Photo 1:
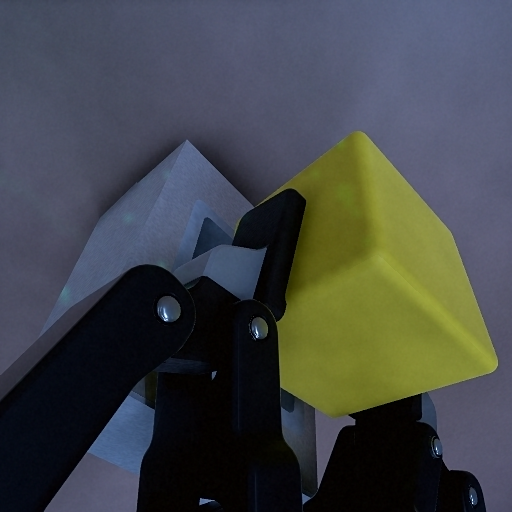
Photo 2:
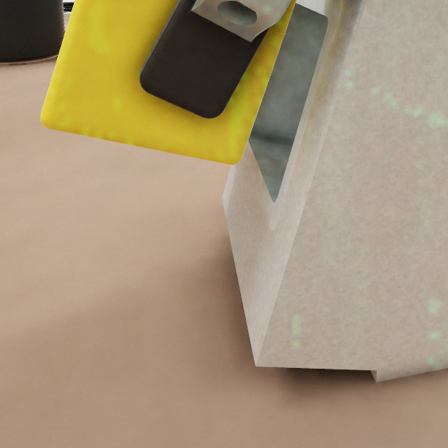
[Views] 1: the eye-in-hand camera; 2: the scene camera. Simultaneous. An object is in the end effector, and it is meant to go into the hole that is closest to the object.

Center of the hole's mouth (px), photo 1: (247, 309)
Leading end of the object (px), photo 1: (280, 315)
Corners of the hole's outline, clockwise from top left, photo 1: (205, 214), (295, 296), (294, 416), (170, 329)
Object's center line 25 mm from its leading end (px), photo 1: (344, 282)
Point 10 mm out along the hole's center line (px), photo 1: (270, 296)
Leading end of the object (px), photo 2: (249, 62)
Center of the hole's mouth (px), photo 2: (280, 87)
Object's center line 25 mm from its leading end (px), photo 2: (169, 38)
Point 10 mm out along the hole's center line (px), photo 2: (249, 81)
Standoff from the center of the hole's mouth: 10.6 mm
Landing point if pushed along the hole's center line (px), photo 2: (281, 69)
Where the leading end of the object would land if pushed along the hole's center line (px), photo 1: (255, 328)

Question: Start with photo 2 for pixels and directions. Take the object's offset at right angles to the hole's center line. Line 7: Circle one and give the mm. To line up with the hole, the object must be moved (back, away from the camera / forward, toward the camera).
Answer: Forward, toward the camera, 3.8 mm

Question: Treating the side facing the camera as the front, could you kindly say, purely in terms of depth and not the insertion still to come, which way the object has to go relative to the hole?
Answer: Toward the front

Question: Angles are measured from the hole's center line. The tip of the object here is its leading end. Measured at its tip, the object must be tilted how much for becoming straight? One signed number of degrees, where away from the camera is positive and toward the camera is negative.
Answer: -5.2°

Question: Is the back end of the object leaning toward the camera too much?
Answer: Yes

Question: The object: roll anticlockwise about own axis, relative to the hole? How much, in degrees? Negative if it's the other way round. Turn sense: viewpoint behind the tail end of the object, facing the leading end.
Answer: 1.5

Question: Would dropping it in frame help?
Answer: Yes

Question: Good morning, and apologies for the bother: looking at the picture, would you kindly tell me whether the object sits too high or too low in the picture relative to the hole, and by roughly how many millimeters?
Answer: Too high, by 5.7 mm

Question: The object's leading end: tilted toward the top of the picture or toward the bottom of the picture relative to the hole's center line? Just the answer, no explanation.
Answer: Down

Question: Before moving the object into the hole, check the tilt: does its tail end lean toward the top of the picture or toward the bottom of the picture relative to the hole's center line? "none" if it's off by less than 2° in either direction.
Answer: Up
